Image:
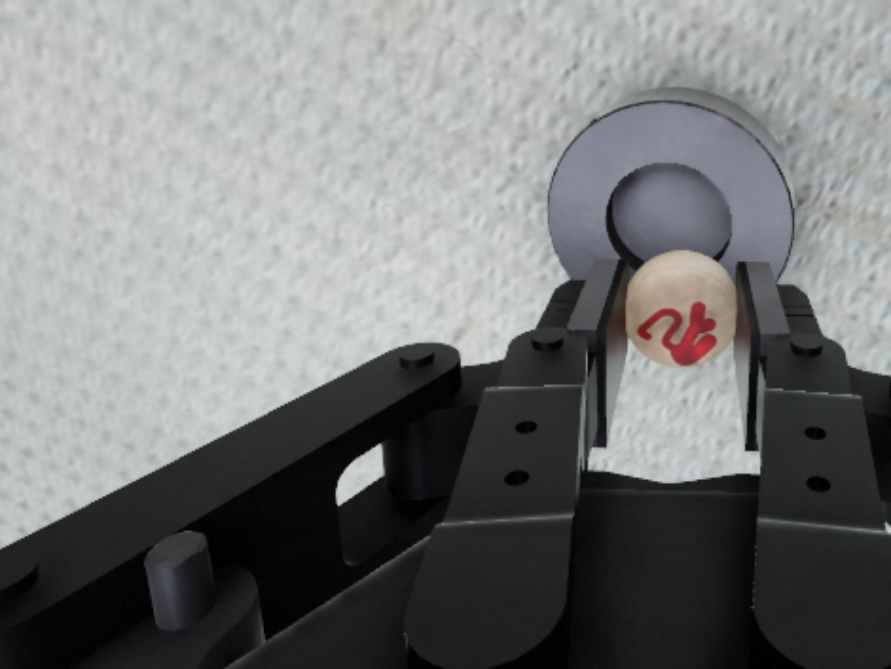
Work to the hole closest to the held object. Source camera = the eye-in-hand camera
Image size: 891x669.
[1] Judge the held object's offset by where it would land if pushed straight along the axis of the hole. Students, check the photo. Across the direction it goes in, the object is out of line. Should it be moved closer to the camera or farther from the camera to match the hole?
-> Closer
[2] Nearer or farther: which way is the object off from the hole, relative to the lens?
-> Farther
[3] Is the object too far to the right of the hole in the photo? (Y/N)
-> Y
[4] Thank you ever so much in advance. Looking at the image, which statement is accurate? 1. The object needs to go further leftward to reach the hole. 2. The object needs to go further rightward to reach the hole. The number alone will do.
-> 1
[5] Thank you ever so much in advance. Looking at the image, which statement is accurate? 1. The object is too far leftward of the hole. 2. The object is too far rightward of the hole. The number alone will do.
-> 2
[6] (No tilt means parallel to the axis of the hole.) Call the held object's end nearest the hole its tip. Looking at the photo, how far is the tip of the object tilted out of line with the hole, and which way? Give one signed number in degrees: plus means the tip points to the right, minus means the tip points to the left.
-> -7°
